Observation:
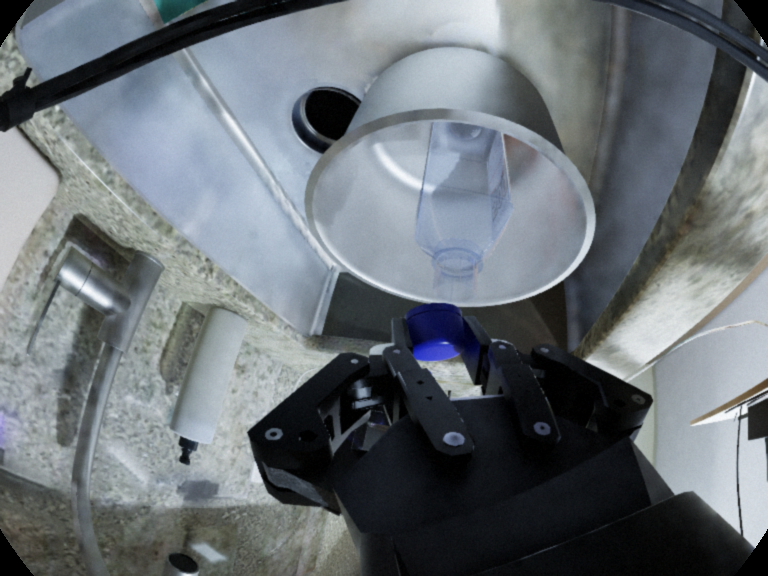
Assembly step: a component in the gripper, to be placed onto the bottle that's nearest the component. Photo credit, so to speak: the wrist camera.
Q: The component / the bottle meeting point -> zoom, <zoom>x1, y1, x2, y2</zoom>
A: <zoom>370, 240, 490, 360</zoom>
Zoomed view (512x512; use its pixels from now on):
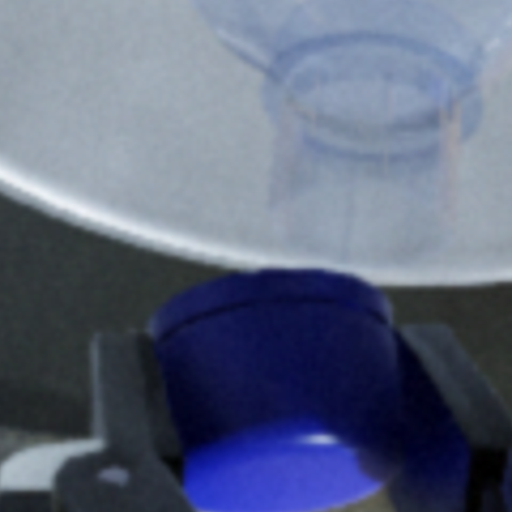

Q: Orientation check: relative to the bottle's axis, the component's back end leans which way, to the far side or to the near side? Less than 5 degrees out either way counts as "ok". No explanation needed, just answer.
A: ok

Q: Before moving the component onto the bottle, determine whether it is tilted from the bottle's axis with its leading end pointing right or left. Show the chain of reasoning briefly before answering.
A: Leading end at [268, 325]
20 mm back along its center line: [283, 471]
If it were straight, that would be at [247, 472]
The difference has a component of 35.5 px right
At about 8.11 px/mm, that's 35.5 / 8.11 = 4.4 mm
Its back end leans asin(4.4 / 20) = 13° that way, so its leading end points left
So: left

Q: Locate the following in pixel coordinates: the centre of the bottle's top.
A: [361, 228]

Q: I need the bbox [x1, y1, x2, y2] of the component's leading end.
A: [146, 267, 388, 374]

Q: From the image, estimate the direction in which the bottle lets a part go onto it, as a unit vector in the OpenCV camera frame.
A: [0.19, -0.87, 0.46]

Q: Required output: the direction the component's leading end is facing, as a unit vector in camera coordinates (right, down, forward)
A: [-0.03, -0.86, 0.51]

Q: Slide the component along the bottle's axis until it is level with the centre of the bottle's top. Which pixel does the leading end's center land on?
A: [283, 216]
